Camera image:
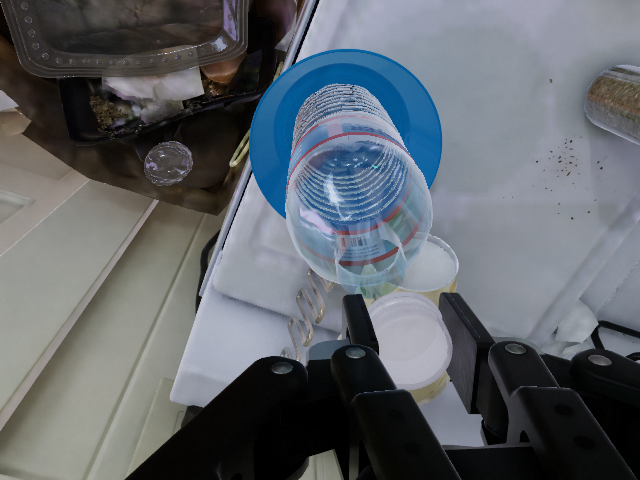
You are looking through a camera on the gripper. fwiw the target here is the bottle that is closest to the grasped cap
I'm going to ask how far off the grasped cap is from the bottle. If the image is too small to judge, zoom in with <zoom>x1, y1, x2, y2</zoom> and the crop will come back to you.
<zoom>300, 190, 500, 390</zoom>
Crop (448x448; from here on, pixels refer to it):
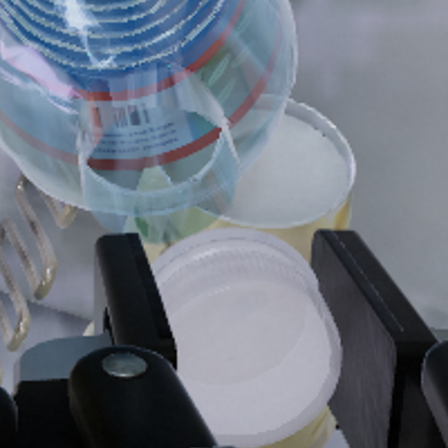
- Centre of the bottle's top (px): [160, 178]
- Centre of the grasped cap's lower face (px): [226, 314]
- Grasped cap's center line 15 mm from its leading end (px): [246, 369]
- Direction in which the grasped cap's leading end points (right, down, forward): [-0.03, -0.33, 0.94]
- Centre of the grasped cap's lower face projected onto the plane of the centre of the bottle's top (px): [209, 257]
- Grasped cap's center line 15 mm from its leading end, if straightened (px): [245, 380]
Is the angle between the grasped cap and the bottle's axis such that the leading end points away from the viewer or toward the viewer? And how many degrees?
Away, 7°
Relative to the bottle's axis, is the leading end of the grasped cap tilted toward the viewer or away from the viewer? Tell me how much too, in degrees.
Away, 7°
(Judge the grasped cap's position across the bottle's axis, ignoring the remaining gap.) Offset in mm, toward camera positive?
-16.4 mm
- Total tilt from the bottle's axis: 7°
